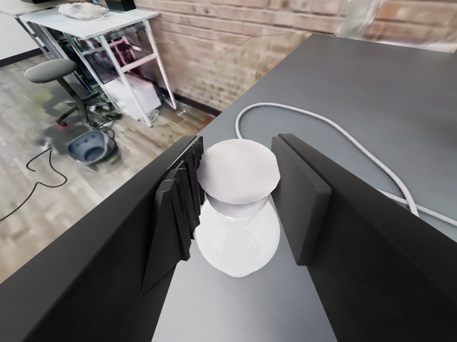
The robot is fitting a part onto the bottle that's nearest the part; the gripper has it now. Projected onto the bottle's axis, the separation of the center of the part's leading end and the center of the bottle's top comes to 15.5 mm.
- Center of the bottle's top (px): (236,199)
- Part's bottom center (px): (237,187)
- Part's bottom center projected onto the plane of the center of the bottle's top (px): (237,200)
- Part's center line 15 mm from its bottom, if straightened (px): (237,170)

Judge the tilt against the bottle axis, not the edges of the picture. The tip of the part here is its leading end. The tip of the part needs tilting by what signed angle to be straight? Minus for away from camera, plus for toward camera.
-4°

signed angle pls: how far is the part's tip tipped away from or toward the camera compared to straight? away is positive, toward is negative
-4°

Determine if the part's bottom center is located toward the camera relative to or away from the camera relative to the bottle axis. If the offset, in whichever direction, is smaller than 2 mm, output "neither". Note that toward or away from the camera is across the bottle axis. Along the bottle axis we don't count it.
neither
